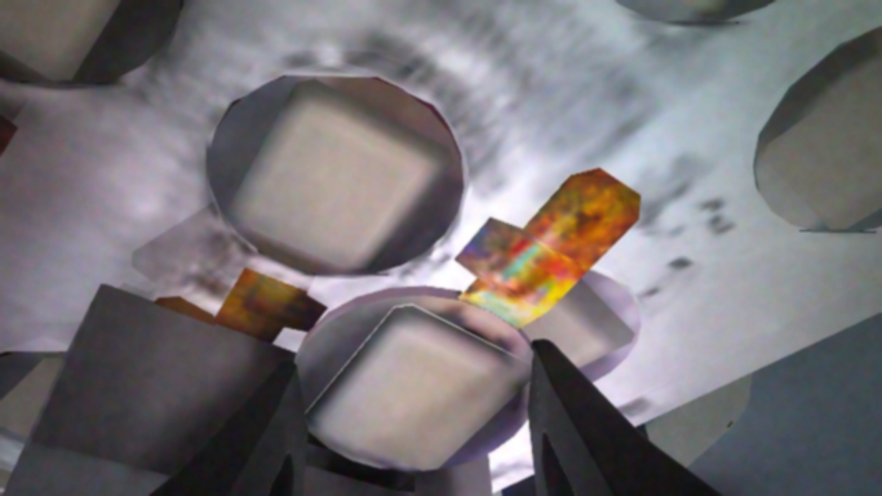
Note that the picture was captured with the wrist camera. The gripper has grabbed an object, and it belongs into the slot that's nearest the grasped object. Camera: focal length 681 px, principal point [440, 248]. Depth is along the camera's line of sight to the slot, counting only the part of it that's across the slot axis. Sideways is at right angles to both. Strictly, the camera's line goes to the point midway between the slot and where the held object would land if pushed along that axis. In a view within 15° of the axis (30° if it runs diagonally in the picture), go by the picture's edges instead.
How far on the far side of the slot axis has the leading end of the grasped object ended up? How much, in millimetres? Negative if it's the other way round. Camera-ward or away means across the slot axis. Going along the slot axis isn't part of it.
0.4

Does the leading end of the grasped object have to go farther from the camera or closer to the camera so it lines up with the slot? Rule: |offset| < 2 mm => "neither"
neither

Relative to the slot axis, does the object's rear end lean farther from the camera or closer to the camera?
farther

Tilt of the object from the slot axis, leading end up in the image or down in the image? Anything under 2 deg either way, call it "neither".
down

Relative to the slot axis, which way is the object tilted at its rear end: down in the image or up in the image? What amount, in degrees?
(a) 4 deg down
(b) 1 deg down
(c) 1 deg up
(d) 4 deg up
d

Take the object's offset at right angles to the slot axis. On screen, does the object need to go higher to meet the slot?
Yes

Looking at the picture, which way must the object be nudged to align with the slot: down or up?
Up

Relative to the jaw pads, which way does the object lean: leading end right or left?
left

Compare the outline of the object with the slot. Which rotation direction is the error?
Clockwise

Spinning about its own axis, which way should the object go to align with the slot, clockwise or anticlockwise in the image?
It should go anticlockwise.
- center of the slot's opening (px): [329, 460]
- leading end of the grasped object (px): [355, 456]
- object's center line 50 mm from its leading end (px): [521, 274]
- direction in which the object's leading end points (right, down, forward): [-0.55, 0.68, 0.48]
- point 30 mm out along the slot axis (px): [417, 377]
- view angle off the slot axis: 39 deg
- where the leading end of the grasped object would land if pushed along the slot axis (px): [340, 470]
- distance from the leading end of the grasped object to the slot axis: 2.8 mm
